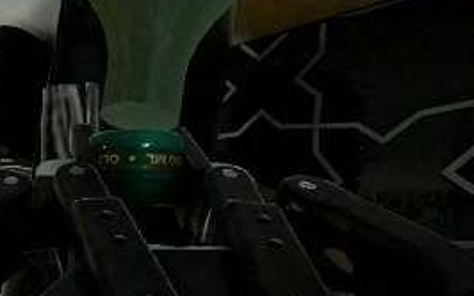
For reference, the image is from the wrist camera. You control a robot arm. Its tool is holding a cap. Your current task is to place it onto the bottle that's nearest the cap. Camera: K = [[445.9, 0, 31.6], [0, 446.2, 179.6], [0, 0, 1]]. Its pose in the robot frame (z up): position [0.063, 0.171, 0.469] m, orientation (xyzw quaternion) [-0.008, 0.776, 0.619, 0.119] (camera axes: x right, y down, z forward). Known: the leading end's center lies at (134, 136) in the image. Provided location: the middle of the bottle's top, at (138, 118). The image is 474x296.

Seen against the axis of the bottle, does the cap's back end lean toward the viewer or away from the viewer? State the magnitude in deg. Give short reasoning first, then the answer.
If it were straight, the cap would be seen about 71° from end-on
It's seen about 80° from end-on
Its back end leans 80 - 71 = 9° away from the viewer, so its leading end points toward the viewer
So: 9° away

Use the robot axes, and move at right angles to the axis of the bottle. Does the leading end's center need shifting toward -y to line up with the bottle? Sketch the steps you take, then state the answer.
Move to the right ≈ 0.3 mm, along [-1.00, -0.04, 0.00]
Move away from the viewer ≈ -6.9 mm, along [-0.04, 1.00, 0.00]
y: 0.3 × -0.04 + -6.9 × 1.0 = -6.9 mm
So: Yes

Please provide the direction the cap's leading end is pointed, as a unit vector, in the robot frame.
[0.15, -0.16, -0.98]

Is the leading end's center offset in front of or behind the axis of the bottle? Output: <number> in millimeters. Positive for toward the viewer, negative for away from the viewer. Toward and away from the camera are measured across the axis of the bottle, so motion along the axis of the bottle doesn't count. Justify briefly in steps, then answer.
Leading end at (134, 136), bottle at (138, 118)
Gap along the axis ≈ 3.9 mm
Pushed straight on, it lands at (136, 125)
Its miss has a component of 7.6 px away from the viewer
Scale that way ≈ 1.1 px/mm
Offset = 7.6 / 1.1 = 6.9 mm
So: -6.9

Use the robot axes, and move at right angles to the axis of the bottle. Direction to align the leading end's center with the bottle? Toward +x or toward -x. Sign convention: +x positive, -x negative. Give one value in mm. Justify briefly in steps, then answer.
Move to the right ≈ 0.3 mm, along [-1.00, -0.04, 0.00]
Move away from the viewer ≈ -6.9 mm, along [-0.04, 1.00, 0.00]
x: 0.3 × -1.0 + -6.9 × -0.04 = 0.0 mm
So: 0.0

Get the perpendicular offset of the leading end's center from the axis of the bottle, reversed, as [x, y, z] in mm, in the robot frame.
[0.0, -6.9, 0.0]

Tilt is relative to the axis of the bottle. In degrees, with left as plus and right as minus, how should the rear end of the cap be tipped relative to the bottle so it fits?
+8°

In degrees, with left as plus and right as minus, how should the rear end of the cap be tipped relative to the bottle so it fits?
+8°
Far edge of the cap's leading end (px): (132, 143)
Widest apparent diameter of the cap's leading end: 94 px
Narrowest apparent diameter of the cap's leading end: 16 px
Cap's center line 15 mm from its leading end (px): (134, 181)
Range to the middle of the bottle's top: 15.0 cm
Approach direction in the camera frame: [0.20, -0.96, 0.20]
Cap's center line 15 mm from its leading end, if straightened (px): (128, 179)
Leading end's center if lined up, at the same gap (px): (136, 129)
